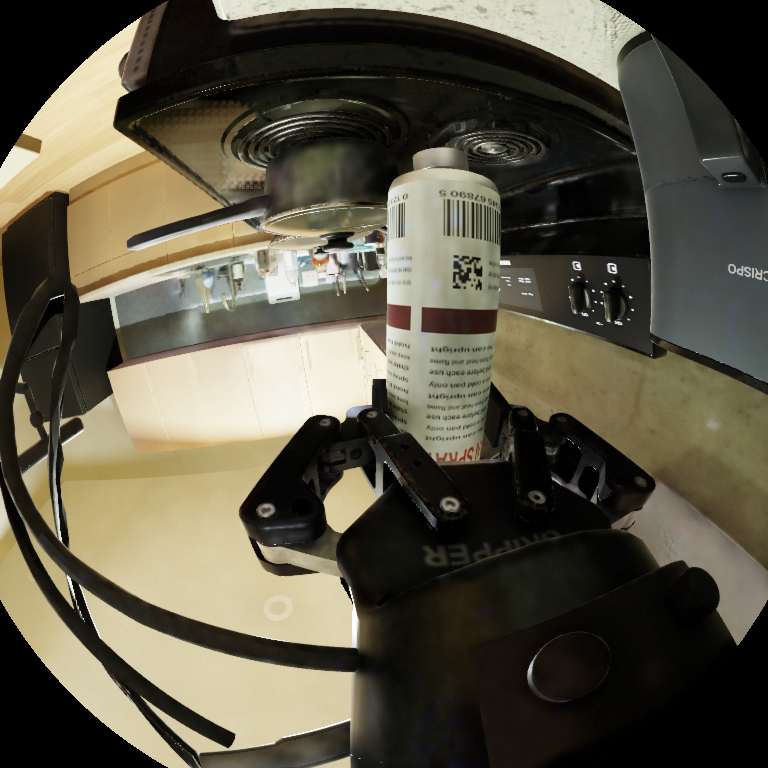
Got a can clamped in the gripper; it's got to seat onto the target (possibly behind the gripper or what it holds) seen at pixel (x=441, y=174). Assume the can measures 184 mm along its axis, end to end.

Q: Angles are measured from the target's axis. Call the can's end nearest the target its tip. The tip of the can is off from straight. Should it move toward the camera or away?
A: toward

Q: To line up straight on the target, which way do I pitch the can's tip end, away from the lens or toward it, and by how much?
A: Toward the lens, 3°

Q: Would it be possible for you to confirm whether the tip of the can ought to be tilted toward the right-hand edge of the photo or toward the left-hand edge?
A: It ought to be tilted toward the left-hand edge.

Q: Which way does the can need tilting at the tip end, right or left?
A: Left

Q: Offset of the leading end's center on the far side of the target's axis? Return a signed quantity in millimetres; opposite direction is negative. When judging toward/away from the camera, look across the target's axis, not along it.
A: +1.8

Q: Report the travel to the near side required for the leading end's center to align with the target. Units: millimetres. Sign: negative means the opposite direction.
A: +1.8
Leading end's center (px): [444, 186]
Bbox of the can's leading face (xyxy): [391, 167, 496, 199]
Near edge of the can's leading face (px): [442, 167]
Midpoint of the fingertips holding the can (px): [430, 391]
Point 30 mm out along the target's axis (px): [447, 233]
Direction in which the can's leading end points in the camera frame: [0.01, -0.95, -0.32]
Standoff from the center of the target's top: 5.4 mm
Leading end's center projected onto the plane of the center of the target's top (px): [442, 175]
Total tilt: 5 degrees
